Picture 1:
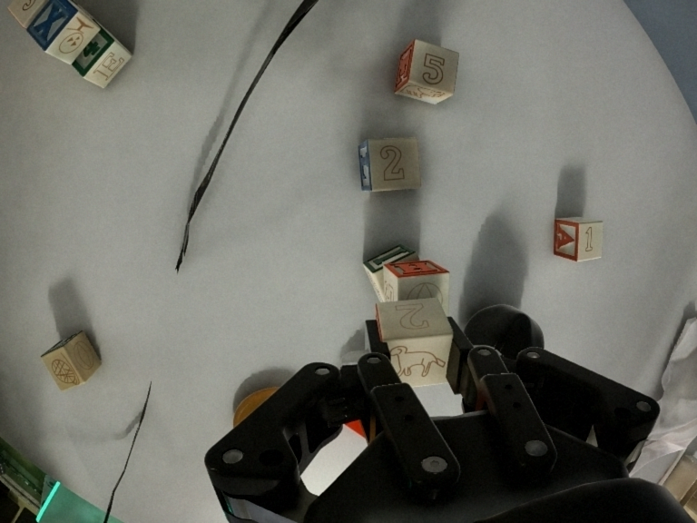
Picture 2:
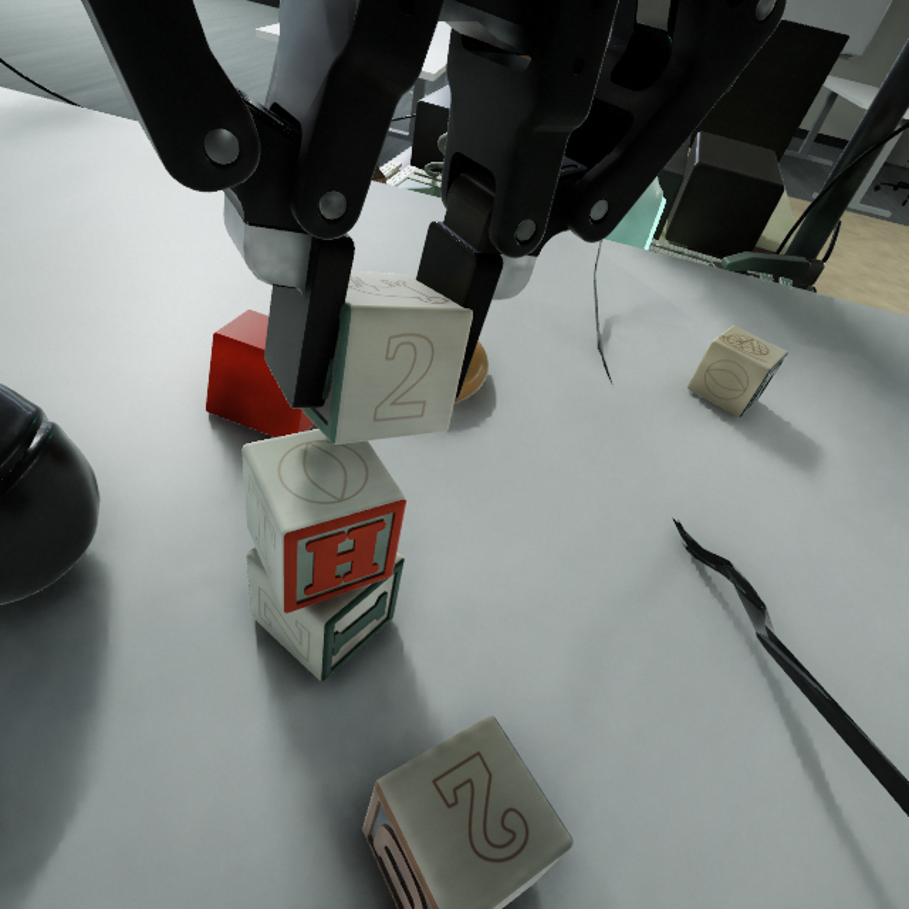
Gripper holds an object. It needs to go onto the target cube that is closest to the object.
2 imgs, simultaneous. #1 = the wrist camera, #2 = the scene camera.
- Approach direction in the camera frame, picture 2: [-0.18, 0.73, 0.66]
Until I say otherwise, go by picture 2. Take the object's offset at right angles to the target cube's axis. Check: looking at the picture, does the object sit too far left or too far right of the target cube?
Too far right
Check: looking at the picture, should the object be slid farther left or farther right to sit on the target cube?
Farther left
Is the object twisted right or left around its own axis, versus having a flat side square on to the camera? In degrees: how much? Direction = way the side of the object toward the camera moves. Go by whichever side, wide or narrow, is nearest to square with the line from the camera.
Right, 31 degrees
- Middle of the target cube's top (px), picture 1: (424, 302)
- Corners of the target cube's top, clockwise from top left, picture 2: (240, 442), (355, 418), (409, 499), (283, 535)
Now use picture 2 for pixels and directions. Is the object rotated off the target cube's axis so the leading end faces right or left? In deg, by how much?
Left, 2 degrees
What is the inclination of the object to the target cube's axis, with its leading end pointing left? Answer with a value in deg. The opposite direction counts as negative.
+2
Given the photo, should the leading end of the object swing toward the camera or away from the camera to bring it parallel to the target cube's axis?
Away
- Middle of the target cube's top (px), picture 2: (323, 470)
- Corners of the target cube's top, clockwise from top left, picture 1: (397, 276), (450, 271), (449, 325), (398, 332)
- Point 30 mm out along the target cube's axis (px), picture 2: (329, 364)
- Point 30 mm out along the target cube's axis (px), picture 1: (448, 322)
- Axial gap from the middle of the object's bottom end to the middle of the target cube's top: 8.9 mm
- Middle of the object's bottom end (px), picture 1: (406, 324)
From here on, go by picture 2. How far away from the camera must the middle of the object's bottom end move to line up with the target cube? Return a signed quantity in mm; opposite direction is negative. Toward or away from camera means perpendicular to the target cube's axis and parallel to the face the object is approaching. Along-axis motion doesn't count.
-12.3
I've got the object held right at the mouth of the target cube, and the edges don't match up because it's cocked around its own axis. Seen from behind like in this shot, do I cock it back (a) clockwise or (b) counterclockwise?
a
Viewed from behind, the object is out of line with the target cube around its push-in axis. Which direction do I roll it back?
Clockwise
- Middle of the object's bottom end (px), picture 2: (364, 411)
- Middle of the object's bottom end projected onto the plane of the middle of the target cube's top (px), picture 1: (401, 318)
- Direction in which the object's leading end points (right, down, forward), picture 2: [-0.20, 0.87, 0.45]
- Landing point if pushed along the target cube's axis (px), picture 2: (361, 439)
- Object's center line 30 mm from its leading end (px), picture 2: (382, 289)
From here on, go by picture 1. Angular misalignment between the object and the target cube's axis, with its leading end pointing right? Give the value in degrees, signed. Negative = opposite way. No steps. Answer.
+8
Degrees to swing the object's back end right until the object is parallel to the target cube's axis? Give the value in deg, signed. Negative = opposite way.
+8
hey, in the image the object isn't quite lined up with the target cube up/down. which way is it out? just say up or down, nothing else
down
